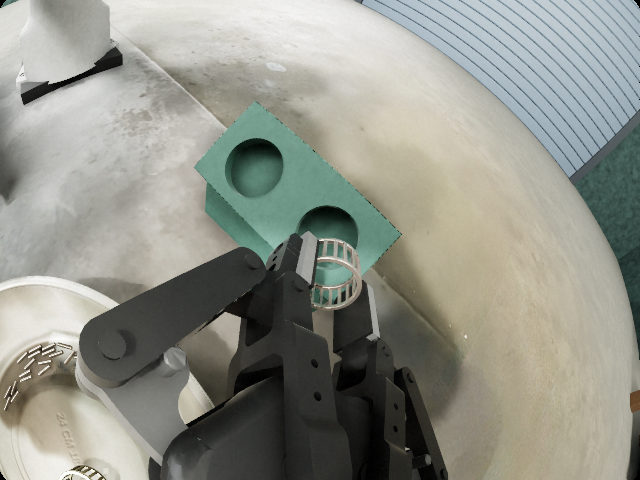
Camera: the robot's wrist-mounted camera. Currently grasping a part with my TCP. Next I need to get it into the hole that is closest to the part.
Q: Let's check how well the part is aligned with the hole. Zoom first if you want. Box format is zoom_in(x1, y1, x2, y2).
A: zoom_in(210, 160, 410, 360)
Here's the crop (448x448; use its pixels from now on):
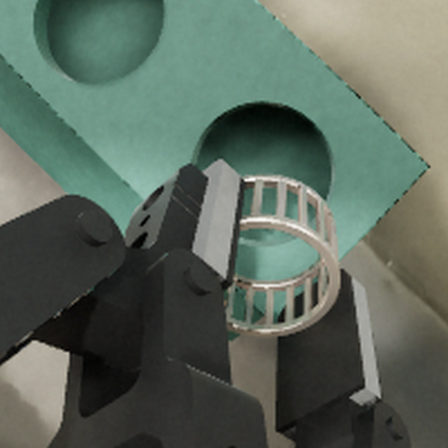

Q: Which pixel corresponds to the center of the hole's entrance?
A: (262, 174)

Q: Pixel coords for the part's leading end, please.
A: (265, 234)

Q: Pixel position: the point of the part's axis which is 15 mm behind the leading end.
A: (262, 274)

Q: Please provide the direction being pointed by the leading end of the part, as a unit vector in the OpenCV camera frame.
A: [0.07, -0.51, 0.85]

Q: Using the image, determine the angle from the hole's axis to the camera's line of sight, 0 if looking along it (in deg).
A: 2°

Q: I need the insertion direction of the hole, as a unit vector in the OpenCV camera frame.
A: [0.05, -0.04, 1.00]

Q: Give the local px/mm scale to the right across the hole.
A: 3.8

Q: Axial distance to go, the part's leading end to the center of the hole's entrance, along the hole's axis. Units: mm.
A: Can't tell exactly when looking along the axis: roughly 2 to 19 mm. A look from the side would help.

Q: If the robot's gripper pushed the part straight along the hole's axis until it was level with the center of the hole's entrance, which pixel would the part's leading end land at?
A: (267, 225)

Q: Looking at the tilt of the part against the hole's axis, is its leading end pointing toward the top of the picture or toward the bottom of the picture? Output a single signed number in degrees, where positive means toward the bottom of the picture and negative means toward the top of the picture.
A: -29

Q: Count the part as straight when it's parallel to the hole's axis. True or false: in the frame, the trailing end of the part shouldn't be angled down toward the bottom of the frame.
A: True

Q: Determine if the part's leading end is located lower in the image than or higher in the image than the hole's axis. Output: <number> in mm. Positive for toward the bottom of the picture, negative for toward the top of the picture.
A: +14

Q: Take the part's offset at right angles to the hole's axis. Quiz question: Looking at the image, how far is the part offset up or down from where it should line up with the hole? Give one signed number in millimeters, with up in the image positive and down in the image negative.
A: -14 mm

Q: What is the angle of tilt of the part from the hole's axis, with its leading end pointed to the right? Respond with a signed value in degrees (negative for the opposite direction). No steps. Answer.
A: +2
